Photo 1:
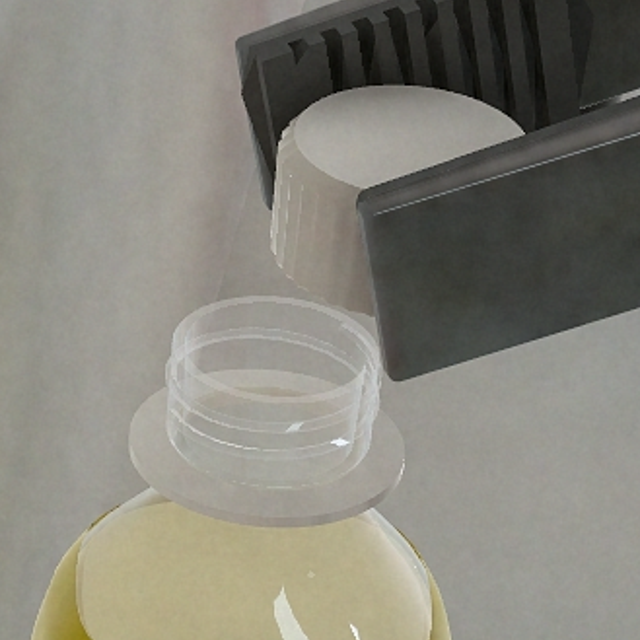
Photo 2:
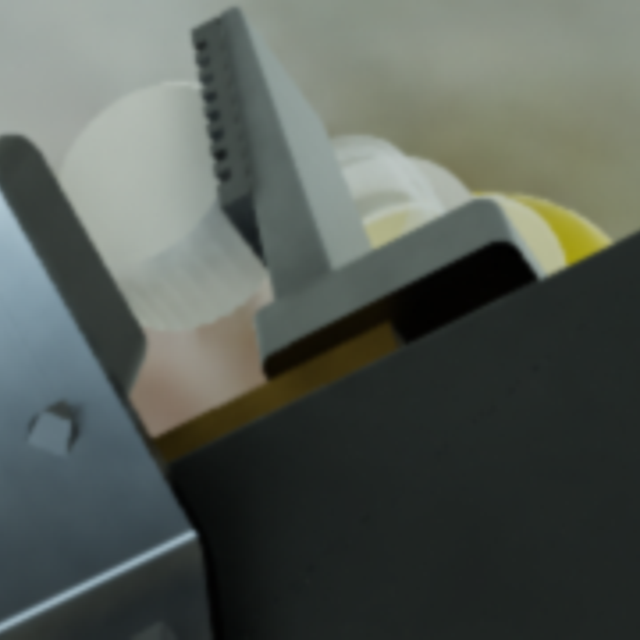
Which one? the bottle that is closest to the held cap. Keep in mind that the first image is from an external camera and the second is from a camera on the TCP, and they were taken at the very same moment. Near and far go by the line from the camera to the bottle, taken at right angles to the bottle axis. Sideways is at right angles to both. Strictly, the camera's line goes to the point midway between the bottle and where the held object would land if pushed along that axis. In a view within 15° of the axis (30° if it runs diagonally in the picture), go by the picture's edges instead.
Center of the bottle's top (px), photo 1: (275, 348)
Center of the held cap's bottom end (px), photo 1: (400, 256)
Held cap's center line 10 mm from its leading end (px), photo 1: (407, 180)
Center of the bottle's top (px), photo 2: (338, 209)
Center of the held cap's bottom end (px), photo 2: (196, 229)
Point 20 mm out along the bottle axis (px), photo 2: (277, 136)
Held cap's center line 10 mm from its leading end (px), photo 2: (160, 191)
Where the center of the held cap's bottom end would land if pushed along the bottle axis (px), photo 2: (263, 300)
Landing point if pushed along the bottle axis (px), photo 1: (384, 404)
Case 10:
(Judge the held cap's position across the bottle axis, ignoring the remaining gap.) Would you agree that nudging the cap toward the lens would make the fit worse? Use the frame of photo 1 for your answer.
Yes
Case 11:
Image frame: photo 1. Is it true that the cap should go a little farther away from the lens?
Yes
